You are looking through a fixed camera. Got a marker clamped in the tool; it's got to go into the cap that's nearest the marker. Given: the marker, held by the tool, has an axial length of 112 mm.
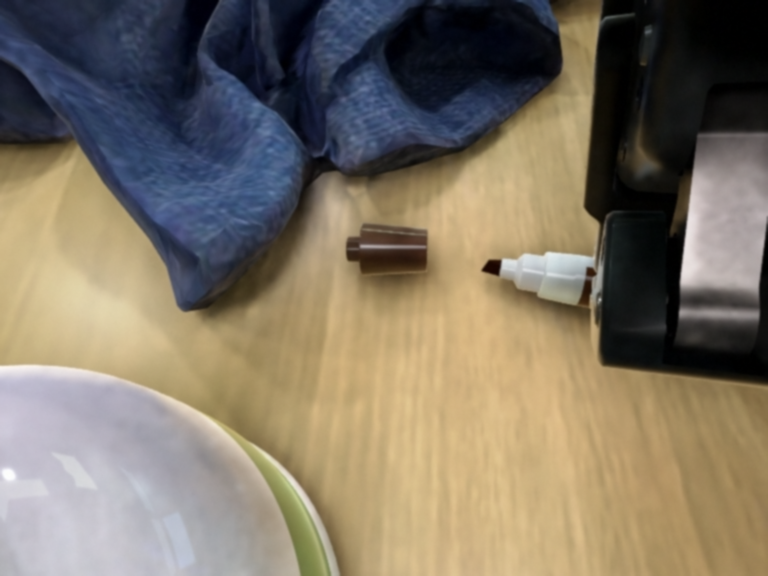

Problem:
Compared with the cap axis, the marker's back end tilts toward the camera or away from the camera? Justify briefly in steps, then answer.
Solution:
Leading end at (481, 266)
30 mm back along its center line: (570, 280)
If it were straight, that would be at (569, 268)
The difference has a component of 2.8 px toward the camera
At about 0.82 px/mm, that's 2.8 / 0.82 = 3.4 mm
Its back end leans asin(3.4 / 30) = 7° that way, so its leading end points away from the camera
=> toward
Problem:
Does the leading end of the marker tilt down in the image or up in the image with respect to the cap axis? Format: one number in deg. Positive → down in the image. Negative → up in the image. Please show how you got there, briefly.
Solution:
Leading end at (481, 266)
30 mm back along its center line: (570, 280)
If it were straight, that would be at (569, 268)
The difference has a component of 12.0 px down in the image
At about 2.9 px/mm, that's 12.0 / 2.9 = 4.1 mm
Its back end leans asin(4.1 / 30) = 8° that way, so its leading end points up in the image
=> -8
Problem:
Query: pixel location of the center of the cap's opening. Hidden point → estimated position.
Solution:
(427, 250)
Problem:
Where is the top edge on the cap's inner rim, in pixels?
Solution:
(427, 230)
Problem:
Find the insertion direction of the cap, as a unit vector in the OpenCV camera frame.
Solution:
[-1.00, -0.03, 0.09]
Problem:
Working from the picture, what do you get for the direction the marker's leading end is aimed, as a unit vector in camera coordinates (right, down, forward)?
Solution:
[-0.97, -0.17, 0.19]
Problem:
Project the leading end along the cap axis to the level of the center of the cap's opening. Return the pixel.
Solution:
(426, 265)
